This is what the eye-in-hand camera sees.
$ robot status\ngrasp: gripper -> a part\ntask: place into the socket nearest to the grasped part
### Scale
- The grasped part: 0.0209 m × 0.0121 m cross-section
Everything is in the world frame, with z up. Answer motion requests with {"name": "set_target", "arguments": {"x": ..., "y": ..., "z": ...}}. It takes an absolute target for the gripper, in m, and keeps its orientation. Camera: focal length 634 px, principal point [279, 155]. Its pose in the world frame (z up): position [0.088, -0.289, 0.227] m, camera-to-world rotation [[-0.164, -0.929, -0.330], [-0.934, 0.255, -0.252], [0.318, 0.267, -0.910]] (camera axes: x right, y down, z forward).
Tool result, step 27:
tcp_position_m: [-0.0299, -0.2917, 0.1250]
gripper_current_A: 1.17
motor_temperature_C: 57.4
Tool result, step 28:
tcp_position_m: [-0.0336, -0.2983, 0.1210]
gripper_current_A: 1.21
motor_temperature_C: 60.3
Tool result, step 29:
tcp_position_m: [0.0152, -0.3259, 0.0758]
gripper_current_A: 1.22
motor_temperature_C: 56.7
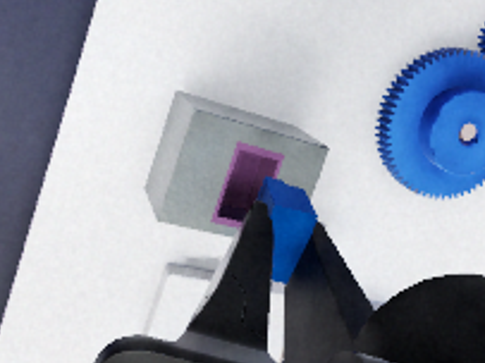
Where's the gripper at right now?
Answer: [0.0152, -0.3259, 0.0758]
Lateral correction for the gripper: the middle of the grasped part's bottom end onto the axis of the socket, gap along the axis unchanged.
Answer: {"name": "set_target", "arguments": {"x": 0.0134, "y": -0.3253, "z": 0.0758}}
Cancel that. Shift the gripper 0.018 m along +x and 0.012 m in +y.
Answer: {"name": "set_target", "arguments": {"x": 0.0332, "y": -0.3139, "z": 0.0758}}
